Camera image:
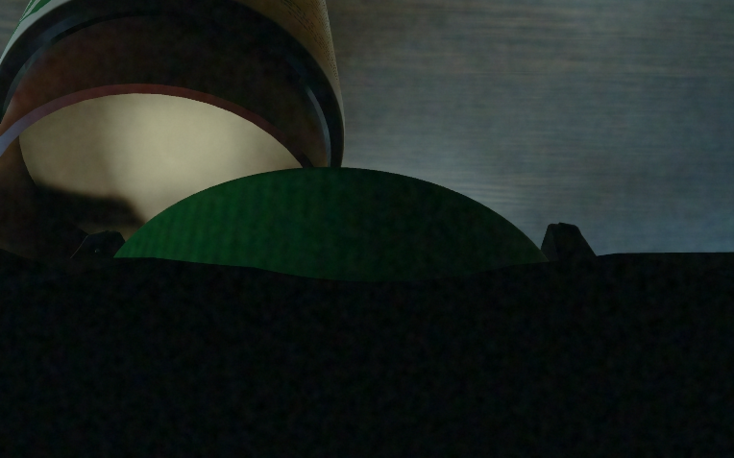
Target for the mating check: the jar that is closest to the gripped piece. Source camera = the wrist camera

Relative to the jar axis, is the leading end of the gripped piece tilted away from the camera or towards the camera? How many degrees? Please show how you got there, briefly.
Leading end at (333, 357)
10 mm back along its center line: (331, 415)
If it were straight, that would be at (338, 416)
The difference has a component of 0.4 px towards the camera
At about 4.5 px/mm, that's 0.4 / 4.5 = 0.1 mm
Its rear end leans asin(0.1 / 10) = 1° that way, so its leading end points away from the camera
Answer: Away, 1 degree
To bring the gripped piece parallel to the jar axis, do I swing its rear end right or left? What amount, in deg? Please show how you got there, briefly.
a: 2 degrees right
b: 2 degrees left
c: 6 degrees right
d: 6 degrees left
Leading end at (333, 357)
10 mm back along its center line: (331, 415)
If it were straight, that would be at (338, 416)
The difference has a component of 7.1 px left
At about 7.43 px/mm, that's 7.1 / 7.43 = 1.0 mm
Its rear end leans asin(1.0 / 10) = 6° that way, so its leading end points right
Answer: c
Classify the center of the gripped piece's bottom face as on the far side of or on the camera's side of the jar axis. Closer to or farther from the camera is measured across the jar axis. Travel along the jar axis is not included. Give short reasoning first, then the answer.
Leading end at (333, 357), jar at (161, 233)
Gap along the axis ≈ 30.9 mm
Pushed straight on, it lands at (321, 217)
Its miss has a component of 21.2 px towards the camera
Scale that way ≈ 4.37 px/mm
Offset = 21.2 / 4.37 = 4.9 mm
Answer: Camera's side
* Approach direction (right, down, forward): [-0.10, -0.66, 0.74]
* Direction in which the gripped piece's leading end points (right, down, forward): [-0.01, -0.65, 0.76]
